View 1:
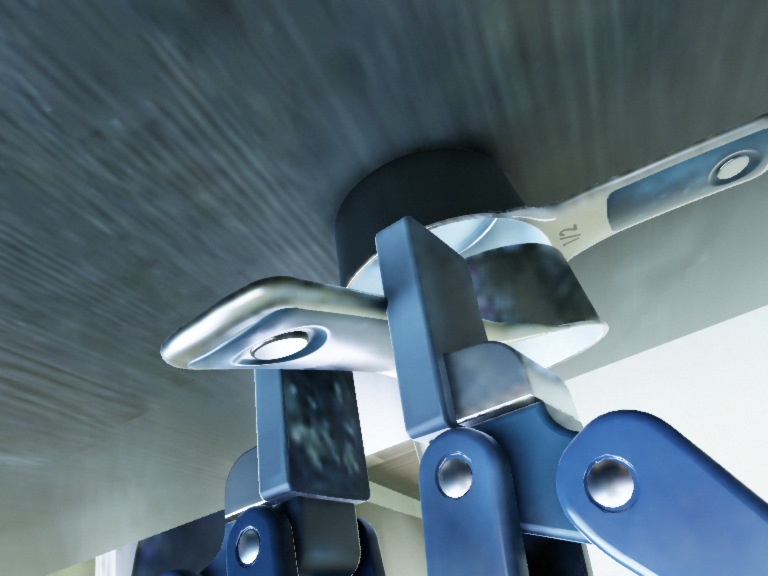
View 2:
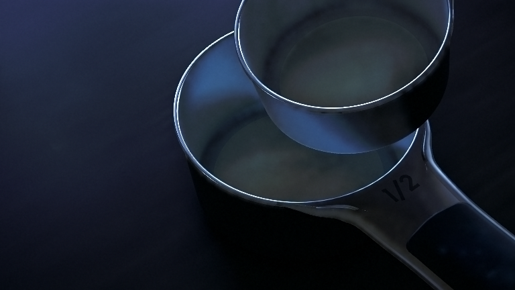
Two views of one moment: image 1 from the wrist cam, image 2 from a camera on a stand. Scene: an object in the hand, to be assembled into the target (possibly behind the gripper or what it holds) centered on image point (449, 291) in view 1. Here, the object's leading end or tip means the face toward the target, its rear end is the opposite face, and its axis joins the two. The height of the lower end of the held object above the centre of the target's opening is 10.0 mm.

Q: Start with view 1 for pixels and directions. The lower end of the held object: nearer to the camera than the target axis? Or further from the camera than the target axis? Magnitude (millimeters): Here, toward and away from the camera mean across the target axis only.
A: Nearer, 14.0 mm

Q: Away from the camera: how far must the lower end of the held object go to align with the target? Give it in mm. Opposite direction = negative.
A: 14.0

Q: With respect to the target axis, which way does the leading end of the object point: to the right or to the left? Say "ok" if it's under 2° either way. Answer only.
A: ok

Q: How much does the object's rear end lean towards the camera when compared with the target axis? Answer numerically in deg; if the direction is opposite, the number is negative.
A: -11

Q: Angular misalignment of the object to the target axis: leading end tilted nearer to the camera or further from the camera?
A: Nearer

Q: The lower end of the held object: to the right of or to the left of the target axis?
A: Right
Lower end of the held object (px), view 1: (473, 287)
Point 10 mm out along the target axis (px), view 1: (458, 316)
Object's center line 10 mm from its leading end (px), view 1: (485, 317)
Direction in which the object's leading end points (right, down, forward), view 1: [-0.30, -0.88, 0.37]
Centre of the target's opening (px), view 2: (298, 104)
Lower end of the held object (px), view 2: (353, 76)
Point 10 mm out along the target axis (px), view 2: (297, 81)
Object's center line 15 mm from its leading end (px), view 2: (347, 44)
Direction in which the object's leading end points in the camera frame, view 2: [0.19, 0.54, 0.82]
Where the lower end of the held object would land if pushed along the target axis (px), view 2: (352, 100)
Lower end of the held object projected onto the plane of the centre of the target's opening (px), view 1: (463, 261)

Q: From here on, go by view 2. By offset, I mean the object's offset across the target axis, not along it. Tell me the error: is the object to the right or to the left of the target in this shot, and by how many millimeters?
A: To the right, 15.8 millimeters

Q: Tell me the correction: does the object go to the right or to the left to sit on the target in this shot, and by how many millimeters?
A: To the left, 15.8 millimeters
